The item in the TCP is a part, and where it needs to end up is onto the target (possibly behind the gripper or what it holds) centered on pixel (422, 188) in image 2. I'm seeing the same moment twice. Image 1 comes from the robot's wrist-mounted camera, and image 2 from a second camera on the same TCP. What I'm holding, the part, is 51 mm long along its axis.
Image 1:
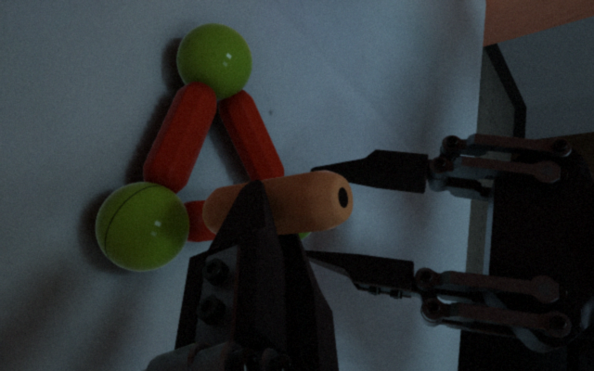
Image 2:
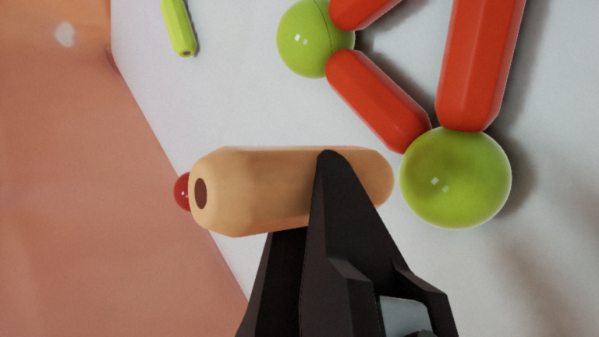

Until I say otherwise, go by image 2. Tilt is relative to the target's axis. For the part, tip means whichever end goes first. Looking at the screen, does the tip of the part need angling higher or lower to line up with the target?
Higher

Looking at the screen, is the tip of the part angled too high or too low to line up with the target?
Too low

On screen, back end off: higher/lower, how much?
Higher, 8°

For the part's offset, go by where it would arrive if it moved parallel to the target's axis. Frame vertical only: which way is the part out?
Toward the top

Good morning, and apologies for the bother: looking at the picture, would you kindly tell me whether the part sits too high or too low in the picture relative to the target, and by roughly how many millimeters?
Too high, by 6 mm
